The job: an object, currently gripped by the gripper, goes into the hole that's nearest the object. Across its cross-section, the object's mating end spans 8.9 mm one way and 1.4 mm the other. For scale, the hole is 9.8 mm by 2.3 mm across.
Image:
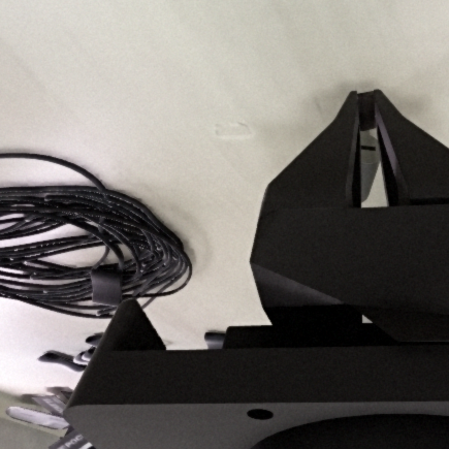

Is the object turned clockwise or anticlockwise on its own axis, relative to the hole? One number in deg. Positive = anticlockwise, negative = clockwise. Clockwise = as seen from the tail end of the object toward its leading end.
9

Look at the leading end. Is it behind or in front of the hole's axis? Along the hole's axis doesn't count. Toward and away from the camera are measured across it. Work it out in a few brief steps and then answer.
Leading end at (368,129), hole at (365,147)
Gap along the axis ≈ 16.0 mm
Pushed straight in, it lands at (361,151)
Its miss has a component of 4.8 px toward the viewer
Scale that way ≈ 1.66 px/mm
Offset = 4.8 / 1.66 = 2.9 mm
Final answer: In front

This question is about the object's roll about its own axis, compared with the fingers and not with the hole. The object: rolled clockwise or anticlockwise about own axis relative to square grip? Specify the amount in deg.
Anticlockwise, 9°

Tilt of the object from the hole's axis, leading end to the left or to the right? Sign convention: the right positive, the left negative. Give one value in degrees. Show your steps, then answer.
Leading end at (368,129)
20 mm back along its center line: (364,93)
If it were straight, that would be at (376,98)
The difference has a component of 13.0 px to the left
At about 2.28 px/mm, that's 13.0 / 2.28 = 5.7 mm
Its tail end leans asin(5.7 / 20) = 17° that way, so its leading end points to the right
Final answer: 17

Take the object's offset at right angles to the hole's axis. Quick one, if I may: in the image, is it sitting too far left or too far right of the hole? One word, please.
left

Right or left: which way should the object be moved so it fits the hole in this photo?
right
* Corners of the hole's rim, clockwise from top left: (356,144), (375,146), (375,150), (356,148)
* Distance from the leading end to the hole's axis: 3.2 mm
